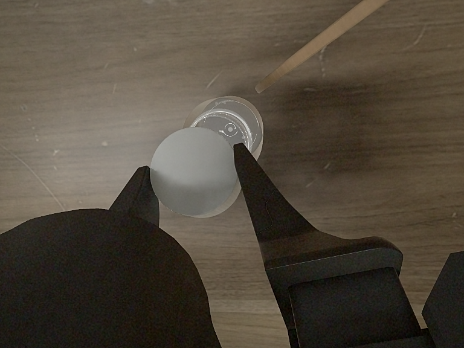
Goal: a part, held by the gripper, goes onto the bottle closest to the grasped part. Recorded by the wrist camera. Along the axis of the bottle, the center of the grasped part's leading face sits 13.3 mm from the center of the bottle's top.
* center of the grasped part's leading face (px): (202,176)
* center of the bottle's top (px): (215,146)
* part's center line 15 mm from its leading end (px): (194,171)
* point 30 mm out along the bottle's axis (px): (205,159)
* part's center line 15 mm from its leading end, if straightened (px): (196,185)
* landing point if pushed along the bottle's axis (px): (207,170)
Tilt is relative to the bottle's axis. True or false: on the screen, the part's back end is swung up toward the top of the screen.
True
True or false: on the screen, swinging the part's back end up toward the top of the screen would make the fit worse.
True
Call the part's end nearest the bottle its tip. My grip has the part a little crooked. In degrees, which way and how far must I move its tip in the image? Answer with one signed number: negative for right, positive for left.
2.9°
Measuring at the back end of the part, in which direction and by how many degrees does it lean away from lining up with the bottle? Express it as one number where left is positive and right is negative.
+2.9°
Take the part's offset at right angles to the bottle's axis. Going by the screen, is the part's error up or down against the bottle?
The error is down on the screen.
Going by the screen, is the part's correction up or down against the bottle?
The correction is up on the screen.
